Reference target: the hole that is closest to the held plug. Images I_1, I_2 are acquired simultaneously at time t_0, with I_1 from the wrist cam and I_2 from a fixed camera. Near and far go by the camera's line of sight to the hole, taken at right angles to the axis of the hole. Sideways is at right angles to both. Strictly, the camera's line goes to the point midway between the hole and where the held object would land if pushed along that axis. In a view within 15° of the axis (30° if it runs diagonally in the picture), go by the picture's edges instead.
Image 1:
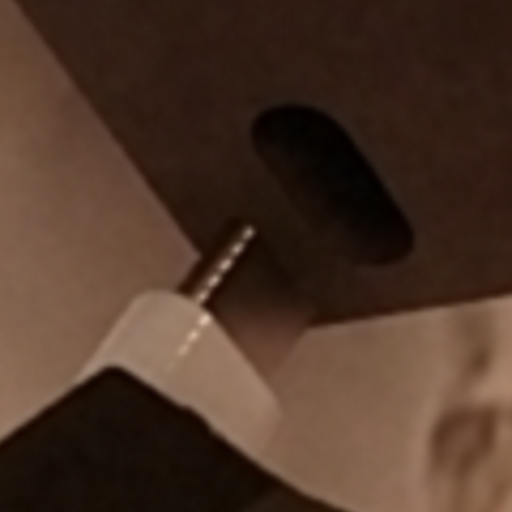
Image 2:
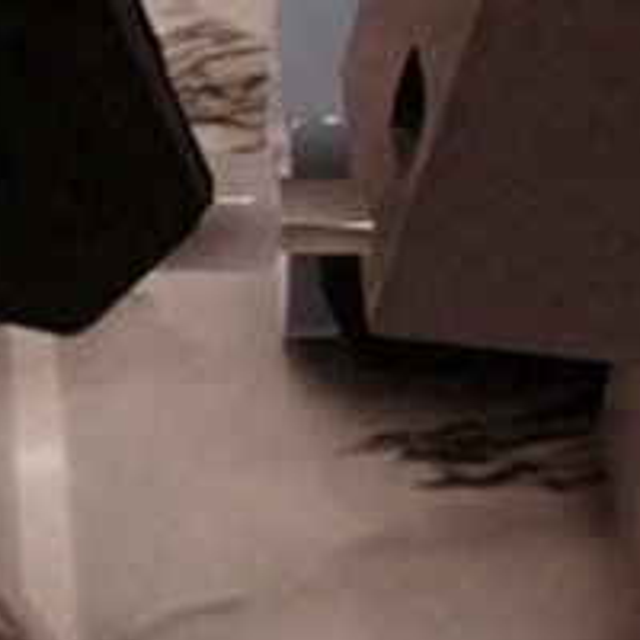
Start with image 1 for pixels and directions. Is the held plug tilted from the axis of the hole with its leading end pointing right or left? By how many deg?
right, 1°

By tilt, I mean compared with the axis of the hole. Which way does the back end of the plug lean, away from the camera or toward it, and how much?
Away from the camera, 5 degrees.

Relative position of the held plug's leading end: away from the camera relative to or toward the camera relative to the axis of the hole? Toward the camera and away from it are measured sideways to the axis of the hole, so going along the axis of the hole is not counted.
away

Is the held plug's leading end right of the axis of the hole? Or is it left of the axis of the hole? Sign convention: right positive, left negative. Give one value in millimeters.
-0.3

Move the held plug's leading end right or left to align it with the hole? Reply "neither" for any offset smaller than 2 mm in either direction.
neither

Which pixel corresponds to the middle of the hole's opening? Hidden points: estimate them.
(332, 186)

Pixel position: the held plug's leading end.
(271, 268)

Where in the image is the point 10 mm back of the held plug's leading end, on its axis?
(184, 394)

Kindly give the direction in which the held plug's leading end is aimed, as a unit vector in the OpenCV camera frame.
[0.50, -0.62, 0.61]

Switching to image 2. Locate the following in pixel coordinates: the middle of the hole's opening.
(407, 113)

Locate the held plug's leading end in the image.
(367, 215)

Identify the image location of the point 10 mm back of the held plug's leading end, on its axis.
(237, 213)

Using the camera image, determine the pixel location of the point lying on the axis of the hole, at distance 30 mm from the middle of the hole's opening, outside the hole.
(15, 69)

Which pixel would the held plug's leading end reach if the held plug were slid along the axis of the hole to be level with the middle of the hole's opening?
(386, 217)

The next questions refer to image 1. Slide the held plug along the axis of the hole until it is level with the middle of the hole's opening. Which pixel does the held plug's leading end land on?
(282, 251)

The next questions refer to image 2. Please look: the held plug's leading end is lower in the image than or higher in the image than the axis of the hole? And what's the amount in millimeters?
lower, 7.6 mm

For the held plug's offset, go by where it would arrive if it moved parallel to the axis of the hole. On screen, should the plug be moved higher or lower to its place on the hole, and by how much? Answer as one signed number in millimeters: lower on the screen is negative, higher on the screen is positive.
+7.6 mm
